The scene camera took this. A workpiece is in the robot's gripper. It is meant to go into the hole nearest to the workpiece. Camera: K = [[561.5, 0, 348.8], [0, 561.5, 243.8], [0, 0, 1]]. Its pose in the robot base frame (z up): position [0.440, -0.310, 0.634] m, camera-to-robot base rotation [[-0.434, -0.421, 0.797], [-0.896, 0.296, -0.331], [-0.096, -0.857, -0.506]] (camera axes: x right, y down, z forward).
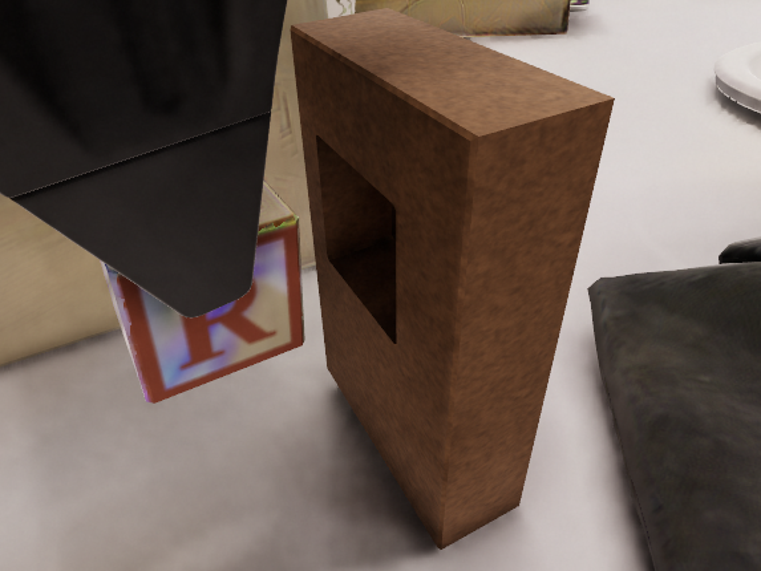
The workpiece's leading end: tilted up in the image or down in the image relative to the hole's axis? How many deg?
1° down
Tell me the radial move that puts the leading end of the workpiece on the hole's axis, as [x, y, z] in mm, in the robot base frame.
[-3.7, 0.0, -2.0]
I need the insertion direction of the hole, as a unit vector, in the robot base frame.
[0.00, -1.00, 0.00]
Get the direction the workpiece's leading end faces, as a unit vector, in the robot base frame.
[0.07, -1.00, -0.06]
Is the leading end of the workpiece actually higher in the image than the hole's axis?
yes
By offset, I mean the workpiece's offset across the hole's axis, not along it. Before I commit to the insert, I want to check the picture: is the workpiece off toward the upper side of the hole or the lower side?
It's off toward the upper side in the picture.
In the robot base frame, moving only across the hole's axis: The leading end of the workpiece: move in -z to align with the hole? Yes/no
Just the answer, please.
yes
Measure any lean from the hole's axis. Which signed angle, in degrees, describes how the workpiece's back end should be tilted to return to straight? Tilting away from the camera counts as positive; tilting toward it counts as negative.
+5°
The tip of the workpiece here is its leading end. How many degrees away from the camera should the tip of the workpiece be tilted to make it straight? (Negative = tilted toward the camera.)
-5°
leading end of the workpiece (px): (271, 245)
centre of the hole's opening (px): (355, 237)
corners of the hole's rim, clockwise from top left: (315, 133), (396, 206), (396, 346), (327, 258)
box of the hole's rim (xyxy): [315, 133, 396, 346]
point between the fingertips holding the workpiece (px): (178, 245)
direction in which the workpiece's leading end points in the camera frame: [0.87, -0.27, 0.41]
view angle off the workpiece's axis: 73°
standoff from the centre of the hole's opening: 16.2 mm
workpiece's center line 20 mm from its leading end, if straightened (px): (169, 277)
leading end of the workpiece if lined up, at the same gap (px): (279, 262)
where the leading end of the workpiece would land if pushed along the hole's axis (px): (346, 221)
